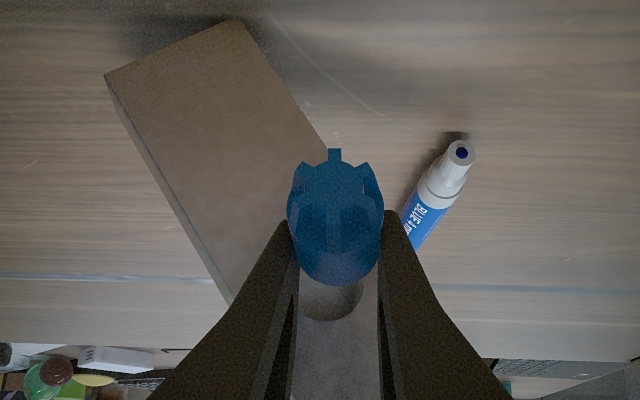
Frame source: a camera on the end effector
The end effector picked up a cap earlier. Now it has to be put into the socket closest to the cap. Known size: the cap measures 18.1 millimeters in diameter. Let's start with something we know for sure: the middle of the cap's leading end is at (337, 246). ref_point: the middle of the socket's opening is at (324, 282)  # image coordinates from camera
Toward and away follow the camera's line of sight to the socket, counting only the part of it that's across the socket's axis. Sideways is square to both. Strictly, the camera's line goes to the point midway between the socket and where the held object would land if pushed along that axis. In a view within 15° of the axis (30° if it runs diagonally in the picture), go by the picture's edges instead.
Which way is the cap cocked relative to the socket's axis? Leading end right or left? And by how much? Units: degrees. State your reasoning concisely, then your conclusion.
Leading end at (337, 246)
20 mm back along its center line: (334, 206)
If it were straight, that would be at (350, 212)
The difference has a component of 17.0 px left
At about 5.44 px/mm, that's 17.0 / 5.44 = 3.1 mm
Its rear end leans asin(3.1 / 20) = 9° that way, so its leading end points right
Answer: right, 9°
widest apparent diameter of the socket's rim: 79 px
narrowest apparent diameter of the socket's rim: 76 px
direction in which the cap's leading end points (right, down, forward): [0.05, 0.43, 0.90]
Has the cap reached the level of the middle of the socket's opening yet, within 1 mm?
no
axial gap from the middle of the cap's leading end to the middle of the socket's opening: 27.6 mm
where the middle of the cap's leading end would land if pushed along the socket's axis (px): (323, 281)
